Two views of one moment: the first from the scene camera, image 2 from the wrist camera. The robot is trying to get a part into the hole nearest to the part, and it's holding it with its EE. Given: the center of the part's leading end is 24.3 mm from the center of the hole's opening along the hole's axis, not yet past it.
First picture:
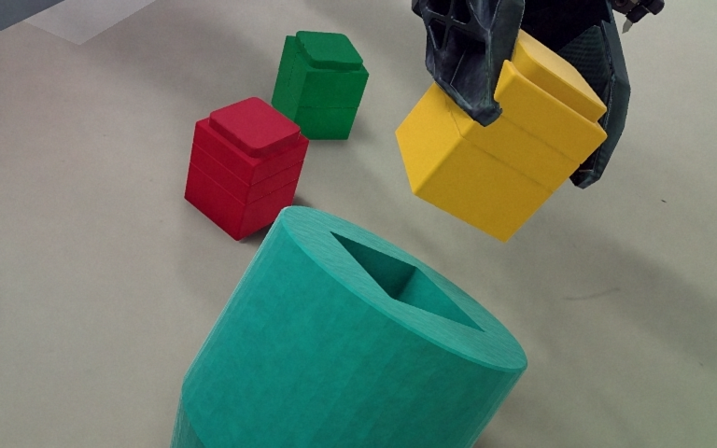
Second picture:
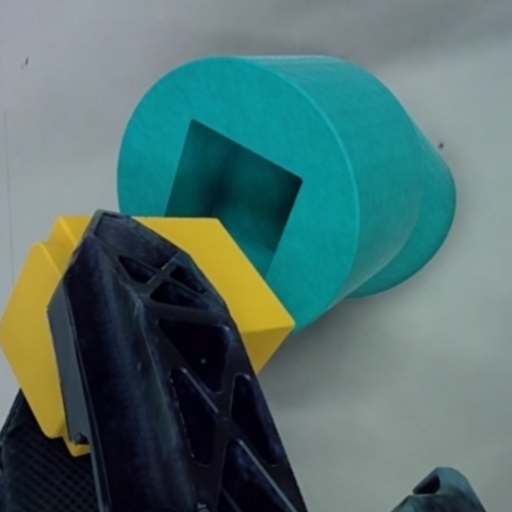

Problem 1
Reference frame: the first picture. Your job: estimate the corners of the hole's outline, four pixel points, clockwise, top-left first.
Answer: [328, 230], [417, 267], [486, 333], [390, 298]
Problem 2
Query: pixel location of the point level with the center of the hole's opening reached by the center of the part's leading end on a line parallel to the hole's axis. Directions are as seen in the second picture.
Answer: [272, 287]
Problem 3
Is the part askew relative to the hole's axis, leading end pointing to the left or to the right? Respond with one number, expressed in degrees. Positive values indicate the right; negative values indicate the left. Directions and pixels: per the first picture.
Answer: -8
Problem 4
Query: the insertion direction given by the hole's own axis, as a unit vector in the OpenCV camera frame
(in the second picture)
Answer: [0.47, -0.33, 0.82]
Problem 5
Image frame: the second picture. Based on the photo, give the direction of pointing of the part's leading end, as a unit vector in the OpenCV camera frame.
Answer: [0.67, -0.10, 0.74]
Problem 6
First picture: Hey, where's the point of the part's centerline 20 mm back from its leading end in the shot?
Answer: [495, 131]
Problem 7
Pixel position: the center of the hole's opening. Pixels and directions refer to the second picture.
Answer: [225, 208]
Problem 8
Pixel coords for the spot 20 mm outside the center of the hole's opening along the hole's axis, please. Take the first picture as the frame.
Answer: [448, 213]
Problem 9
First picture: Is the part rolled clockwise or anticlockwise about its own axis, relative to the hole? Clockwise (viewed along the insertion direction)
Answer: Clockwise
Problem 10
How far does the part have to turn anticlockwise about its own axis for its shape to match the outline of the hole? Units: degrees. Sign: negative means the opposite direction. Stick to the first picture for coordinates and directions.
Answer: 13
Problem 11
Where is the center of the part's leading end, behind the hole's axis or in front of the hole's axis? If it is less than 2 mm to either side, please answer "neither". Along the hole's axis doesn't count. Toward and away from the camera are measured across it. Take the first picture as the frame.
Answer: Behind
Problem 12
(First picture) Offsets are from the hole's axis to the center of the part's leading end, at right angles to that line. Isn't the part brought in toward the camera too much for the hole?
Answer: No
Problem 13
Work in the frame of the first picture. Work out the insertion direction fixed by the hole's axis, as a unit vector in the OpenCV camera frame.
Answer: [-0.51, 0.84, 0.18]
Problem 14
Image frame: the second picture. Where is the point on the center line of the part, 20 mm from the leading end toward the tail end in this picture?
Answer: [147, 327]
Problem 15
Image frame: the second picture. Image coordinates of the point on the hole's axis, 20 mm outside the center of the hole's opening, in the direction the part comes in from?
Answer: [178, 225]
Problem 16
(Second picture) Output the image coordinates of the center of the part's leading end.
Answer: [219, 318]
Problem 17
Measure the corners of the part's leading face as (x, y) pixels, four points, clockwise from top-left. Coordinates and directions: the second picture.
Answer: [216, 216], [296, 323], [223, 416], [157, 314]
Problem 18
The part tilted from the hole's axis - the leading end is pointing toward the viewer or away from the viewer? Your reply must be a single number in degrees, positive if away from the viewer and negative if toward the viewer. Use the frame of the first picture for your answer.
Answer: 16
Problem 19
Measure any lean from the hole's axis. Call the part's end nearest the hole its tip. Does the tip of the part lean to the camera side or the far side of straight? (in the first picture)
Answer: It leans to the far side, by 16°.
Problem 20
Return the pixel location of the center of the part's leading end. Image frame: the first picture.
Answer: [448, 185]
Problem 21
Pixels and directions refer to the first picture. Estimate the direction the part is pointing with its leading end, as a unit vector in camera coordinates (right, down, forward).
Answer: [-0.56, 0.69, 0.45]
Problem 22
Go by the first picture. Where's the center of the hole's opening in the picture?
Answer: [406, 280]
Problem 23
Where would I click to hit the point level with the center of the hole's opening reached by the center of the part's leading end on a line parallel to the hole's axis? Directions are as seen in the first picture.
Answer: [402, 258]
